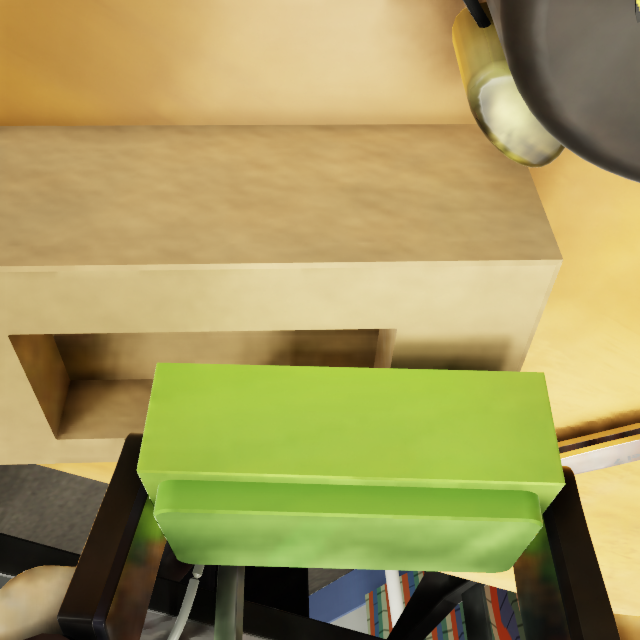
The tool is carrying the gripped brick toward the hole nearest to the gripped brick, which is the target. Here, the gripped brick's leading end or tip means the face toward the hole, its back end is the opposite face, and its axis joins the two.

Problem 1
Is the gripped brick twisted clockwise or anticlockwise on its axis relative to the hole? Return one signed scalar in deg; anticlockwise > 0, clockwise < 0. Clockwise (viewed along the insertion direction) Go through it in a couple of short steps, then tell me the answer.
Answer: Across its leading end, its midline runs from (170, 407) to (521, 417)
Matched to the hole, that would run from (170, 405) to (520, 419)
So it's rolled about 1° anticlockwise
Final answer: 1
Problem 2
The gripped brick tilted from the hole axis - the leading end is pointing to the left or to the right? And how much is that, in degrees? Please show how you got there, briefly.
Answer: Leading end at (345, 412)
20 mm back along its center line: (344, 520)
If it were straight, that would be at (353, 515)
The difference has a component of 7.9 px to the left
At about 6.08 px/mm, that's 7.9 / 6.08 = 1.3 mm
Its back end leans asin(1.3 / 20) = 4° that way, so its leading end points to the right
Final answer: Right, 4°
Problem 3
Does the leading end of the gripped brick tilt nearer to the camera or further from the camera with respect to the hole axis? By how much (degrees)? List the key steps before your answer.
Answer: If it were straight, the gripped brick would be seen about 56° from end-on
It's seen about 62° from end-on
Its back end leans 62 - 56 = 6° further from the camera, so its leading end points nearer to the camera
Final answer: Nearer, 6°
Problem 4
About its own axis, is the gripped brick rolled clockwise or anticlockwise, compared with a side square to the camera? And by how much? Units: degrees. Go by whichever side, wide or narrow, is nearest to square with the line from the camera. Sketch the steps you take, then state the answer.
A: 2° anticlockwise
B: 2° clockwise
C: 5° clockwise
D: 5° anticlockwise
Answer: Across its leading end, its midline runs from (170, 407) to (521, 417)
Square to the camera, that would run from (171, 409) to (522, 415)
So it's rolled about 2° clockwise
Final answer: B
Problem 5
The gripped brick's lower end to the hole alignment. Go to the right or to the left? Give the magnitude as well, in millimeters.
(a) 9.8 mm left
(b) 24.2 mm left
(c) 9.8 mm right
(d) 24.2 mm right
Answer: b
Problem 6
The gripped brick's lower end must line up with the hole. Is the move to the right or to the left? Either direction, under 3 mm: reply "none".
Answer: Left
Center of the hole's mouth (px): (212, 388)
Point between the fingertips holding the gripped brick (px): (347, 446)
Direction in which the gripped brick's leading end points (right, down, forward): [0.03, -0.81, 0.58]
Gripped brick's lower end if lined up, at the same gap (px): (210, 410)
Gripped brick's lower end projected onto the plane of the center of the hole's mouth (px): (343, 390)
